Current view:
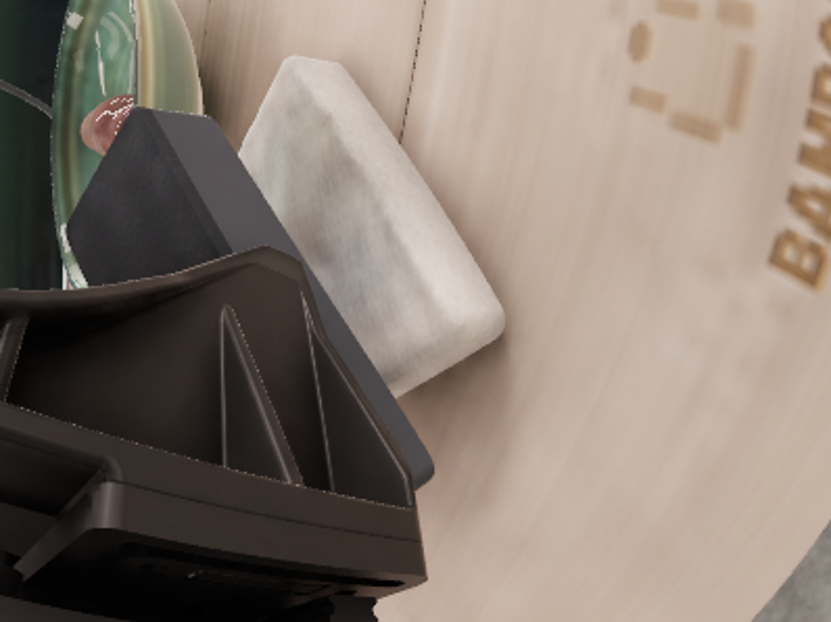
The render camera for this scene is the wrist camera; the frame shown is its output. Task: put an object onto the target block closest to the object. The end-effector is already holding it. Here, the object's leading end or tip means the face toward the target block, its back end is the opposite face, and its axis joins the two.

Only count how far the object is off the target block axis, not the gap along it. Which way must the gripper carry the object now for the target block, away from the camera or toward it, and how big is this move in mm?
Toward the camera, 2 mm.

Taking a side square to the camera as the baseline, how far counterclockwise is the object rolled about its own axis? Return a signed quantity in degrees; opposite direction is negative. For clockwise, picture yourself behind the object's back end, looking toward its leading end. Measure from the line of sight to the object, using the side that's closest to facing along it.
27

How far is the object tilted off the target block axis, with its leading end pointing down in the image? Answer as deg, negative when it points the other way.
-2

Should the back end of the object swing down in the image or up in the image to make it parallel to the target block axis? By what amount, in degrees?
Up, 2°

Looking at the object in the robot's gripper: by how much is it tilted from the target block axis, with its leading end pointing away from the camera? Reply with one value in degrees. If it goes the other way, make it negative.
16

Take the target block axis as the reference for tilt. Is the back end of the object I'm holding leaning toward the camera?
Yes.
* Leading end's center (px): [252, 323]
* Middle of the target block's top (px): [305, 239]
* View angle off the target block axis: 55°
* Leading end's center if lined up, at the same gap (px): [250, 239]
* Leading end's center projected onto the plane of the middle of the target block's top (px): [306, 318]
